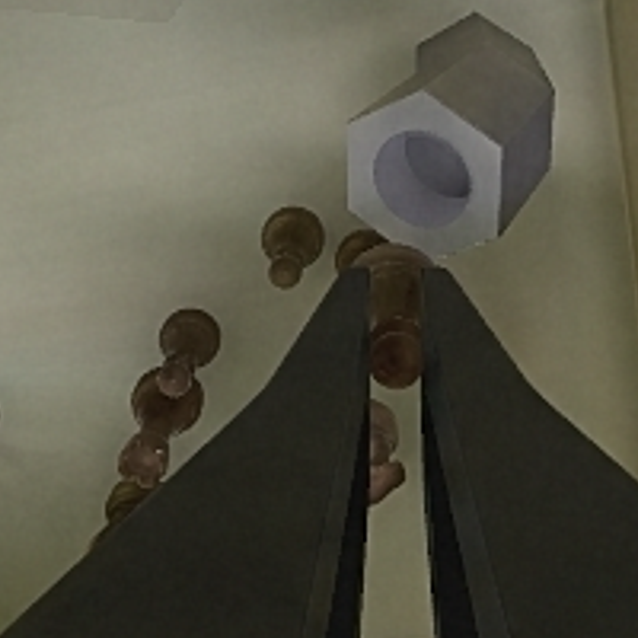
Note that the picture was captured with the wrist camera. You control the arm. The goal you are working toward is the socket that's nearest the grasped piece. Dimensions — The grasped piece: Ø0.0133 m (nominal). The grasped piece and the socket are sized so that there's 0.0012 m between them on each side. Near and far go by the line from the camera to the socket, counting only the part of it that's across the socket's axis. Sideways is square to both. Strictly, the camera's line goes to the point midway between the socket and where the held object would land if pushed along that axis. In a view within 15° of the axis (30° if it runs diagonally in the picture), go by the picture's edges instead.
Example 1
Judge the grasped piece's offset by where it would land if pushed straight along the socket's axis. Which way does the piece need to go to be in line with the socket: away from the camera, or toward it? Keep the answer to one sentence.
It needs to go toward the camera.
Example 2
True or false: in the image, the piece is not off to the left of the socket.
True
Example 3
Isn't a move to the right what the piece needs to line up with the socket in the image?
No
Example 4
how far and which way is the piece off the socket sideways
7 mm right
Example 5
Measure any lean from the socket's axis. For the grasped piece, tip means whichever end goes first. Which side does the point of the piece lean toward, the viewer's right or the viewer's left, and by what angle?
The viewer's left, 18.6°
